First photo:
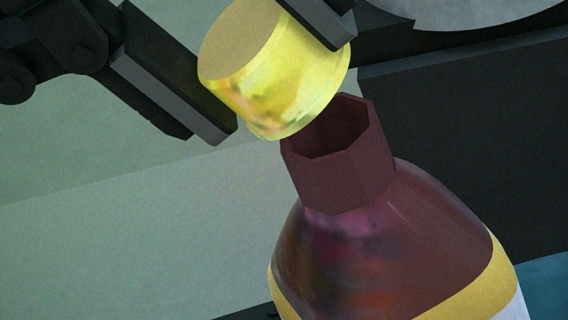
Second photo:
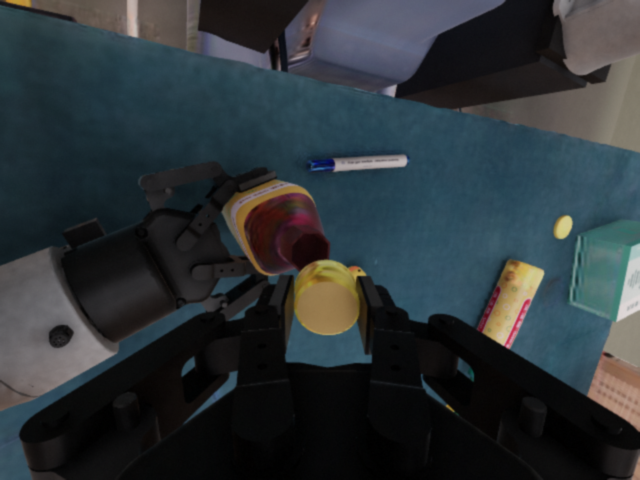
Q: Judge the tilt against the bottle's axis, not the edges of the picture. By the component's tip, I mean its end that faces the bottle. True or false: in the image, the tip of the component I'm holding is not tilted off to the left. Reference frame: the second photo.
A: True
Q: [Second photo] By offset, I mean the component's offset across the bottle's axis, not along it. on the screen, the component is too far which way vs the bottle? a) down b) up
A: a
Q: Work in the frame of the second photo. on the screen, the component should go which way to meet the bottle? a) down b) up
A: b
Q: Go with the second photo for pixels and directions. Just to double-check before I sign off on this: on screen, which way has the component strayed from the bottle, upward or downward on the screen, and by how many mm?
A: Downward, 13 mm
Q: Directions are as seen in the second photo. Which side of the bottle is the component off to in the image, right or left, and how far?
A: Left, 1 mm
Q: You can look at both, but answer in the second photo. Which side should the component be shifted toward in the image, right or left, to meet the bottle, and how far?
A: Right, 1 mm
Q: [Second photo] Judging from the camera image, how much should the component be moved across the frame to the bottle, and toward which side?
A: 1 mm toward the right
